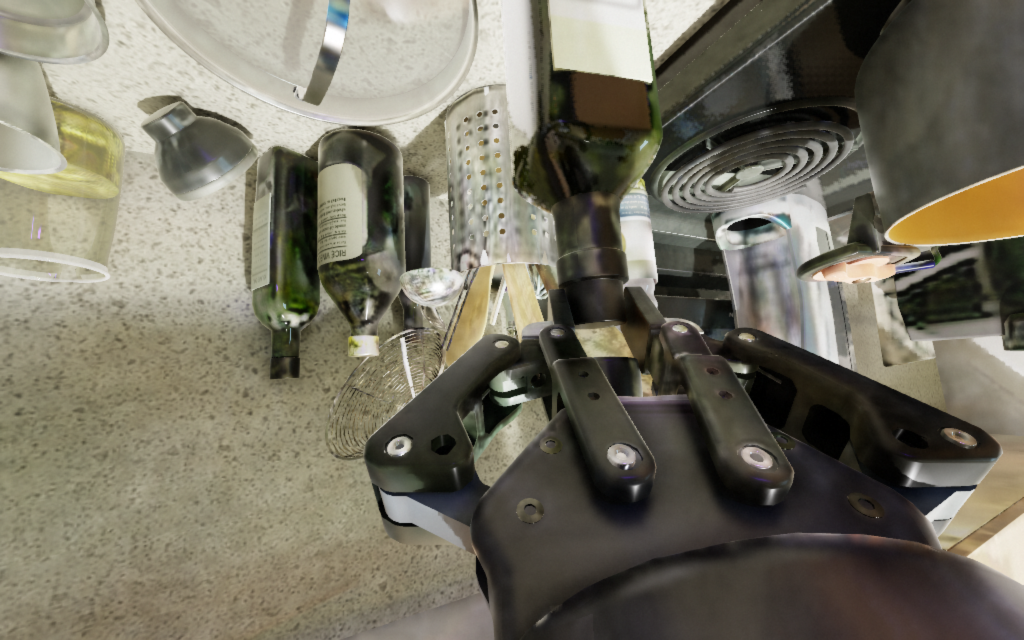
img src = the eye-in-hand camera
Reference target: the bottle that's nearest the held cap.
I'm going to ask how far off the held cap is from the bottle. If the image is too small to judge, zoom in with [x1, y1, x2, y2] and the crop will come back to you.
[540, 280, 680, 420]
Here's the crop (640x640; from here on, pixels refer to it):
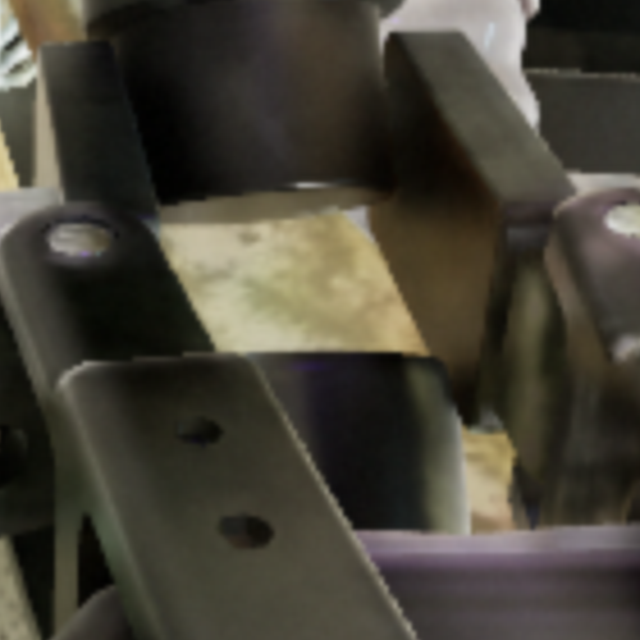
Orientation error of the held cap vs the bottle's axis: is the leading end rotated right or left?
Right
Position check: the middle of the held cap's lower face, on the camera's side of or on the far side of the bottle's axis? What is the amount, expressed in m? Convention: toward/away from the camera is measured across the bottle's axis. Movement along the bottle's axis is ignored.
Hard to tell from this view: probably between 0.0110 m to the camera's side and 0.0050 m to the far side. I'd look again from closer, or from another side.
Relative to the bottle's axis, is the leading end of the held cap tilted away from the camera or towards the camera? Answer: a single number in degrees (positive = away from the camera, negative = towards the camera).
5
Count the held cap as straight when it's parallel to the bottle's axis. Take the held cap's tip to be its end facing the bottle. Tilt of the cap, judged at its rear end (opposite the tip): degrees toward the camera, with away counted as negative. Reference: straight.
5°
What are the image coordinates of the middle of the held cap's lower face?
(277, 371)
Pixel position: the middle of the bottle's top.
(260, 208)
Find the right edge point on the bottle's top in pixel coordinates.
(399, 196)
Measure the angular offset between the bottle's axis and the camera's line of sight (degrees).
83°
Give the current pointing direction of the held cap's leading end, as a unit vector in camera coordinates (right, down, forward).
[-0.01, -0.97, 0.23]
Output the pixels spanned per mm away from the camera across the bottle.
1.3
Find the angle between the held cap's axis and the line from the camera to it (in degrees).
83°
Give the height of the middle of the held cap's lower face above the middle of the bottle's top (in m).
0.0152 m
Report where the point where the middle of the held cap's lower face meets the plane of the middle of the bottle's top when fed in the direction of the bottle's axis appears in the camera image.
(260, 201)
